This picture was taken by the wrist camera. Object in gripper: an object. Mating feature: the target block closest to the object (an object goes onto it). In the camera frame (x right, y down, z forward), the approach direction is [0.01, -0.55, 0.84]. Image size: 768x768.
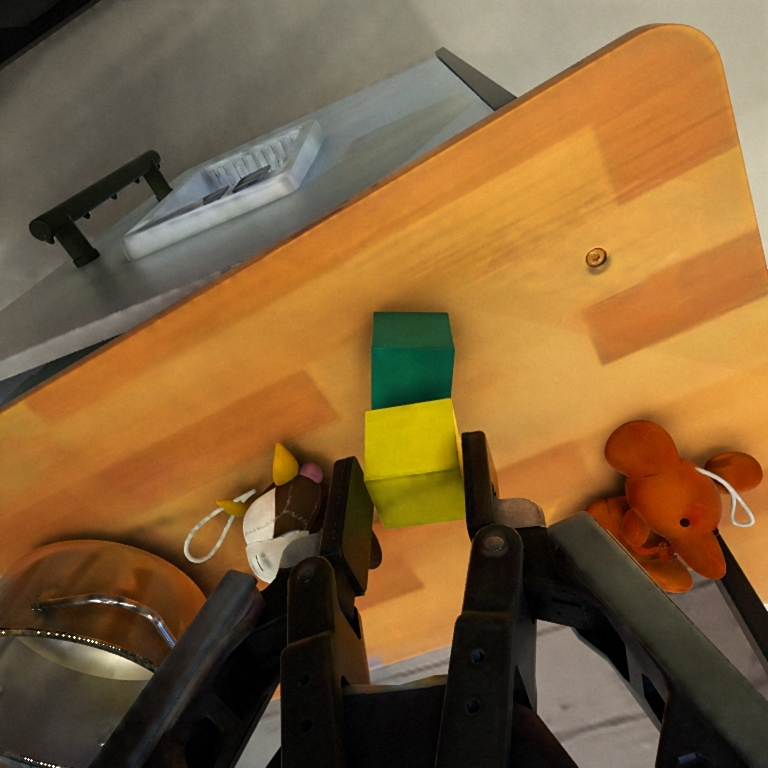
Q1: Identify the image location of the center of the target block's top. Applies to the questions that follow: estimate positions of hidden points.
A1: (411, 383)
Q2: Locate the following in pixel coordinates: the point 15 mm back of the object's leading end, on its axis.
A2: (417, 465)
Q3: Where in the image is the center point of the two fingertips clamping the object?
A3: (412, 459)
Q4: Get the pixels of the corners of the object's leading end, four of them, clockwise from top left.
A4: (364, 410), (450, 396), (462, 450), (383, 461)
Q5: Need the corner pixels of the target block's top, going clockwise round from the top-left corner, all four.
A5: (370, 347), (456, 348), (449, 417), (370, 416)
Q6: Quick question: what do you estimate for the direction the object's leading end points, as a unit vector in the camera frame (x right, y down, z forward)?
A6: [-0.01, -0.71, 0.71]
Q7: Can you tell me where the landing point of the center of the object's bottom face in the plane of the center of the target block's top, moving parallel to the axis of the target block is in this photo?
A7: (414, 409)
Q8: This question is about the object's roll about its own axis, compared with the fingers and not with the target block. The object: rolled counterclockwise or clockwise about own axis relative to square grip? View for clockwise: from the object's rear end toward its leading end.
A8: Clockwise
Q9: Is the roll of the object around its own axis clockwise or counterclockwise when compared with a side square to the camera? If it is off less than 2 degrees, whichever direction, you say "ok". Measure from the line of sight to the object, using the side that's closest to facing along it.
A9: Counterclockwise
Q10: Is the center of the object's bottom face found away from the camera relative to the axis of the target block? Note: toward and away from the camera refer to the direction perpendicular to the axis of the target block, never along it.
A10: Yes
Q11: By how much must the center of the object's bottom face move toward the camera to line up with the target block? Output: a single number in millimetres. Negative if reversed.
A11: 11.4
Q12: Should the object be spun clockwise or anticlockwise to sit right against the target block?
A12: clockwise
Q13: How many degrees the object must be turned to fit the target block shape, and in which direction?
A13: 13° clockwise
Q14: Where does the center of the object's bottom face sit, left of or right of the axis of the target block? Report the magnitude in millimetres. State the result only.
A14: 0.4 mm right
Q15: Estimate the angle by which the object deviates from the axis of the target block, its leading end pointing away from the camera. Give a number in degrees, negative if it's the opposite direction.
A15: -12
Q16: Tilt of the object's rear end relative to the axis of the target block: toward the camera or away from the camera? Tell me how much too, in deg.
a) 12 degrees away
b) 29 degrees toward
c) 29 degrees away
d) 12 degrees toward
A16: a
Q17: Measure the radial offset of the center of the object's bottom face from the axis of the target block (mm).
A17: 11.4
